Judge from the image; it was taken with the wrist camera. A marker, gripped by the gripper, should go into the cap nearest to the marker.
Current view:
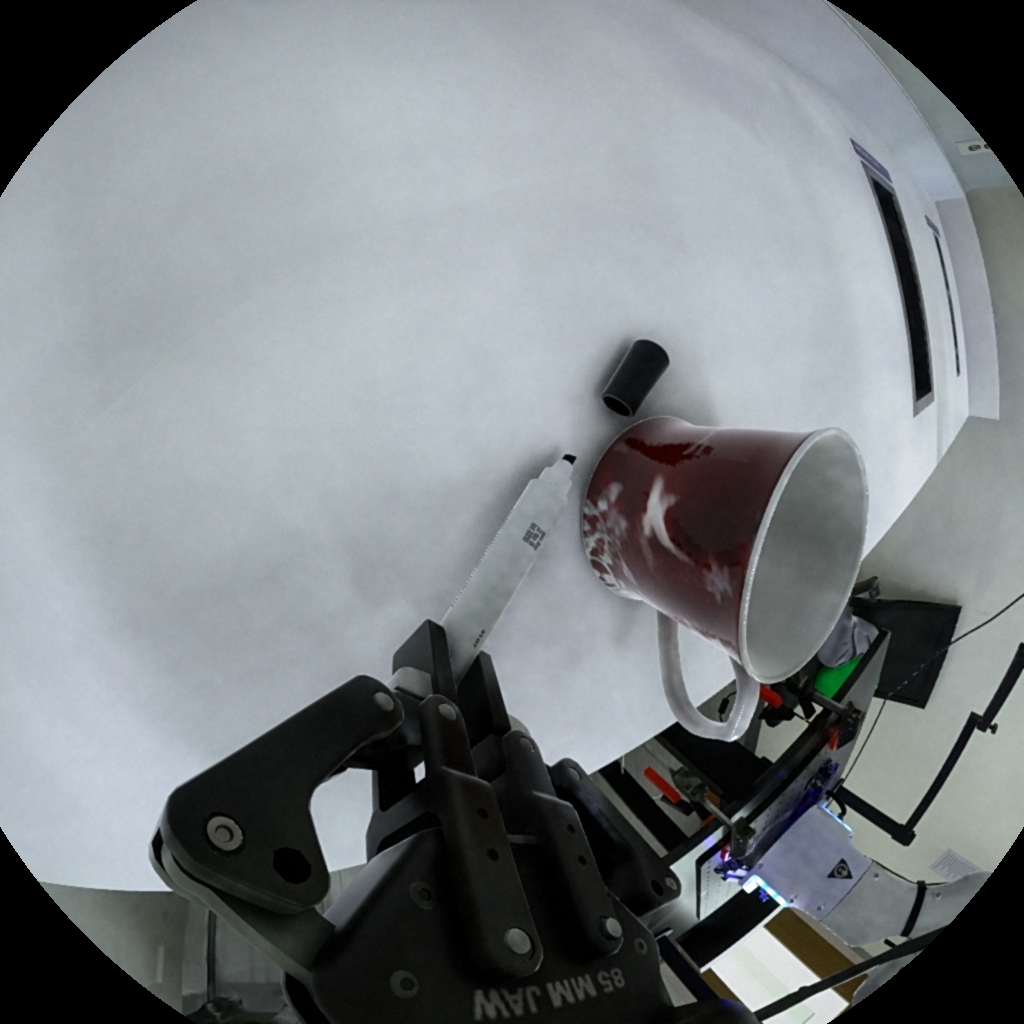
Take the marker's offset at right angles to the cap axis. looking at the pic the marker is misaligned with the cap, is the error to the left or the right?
to the left

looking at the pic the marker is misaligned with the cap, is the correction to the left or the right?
to the right

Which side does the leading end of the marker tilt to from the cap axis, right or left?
left

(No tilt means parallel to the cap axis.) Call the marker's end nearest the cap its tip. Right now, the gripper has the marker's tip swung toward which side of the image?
Left

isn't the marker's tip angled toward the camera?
no

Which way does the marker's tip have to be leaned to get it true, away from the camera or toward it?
Toward

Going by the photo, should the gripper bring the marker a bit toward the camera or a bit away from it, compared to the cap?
A bit away from the camera, 4.3 mm.

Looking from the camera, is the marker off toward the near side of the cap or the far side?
Near side

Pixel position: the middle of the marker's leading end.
(572, 454)

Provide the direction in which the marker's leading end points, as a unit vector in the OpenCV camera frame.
[0.51, -0.80, 0.31]

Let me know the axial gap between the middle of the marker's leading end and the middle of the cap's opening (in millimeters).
30.1

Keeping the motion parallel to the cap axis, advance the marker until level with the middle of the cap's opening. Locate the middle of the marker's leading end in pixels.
(612, 397)

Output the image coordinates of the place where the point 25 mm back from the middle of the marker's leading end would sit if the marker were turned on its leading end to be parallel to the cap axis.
(537, 505)

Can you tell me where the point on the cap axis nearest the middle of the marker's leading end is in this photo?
(578, 461)
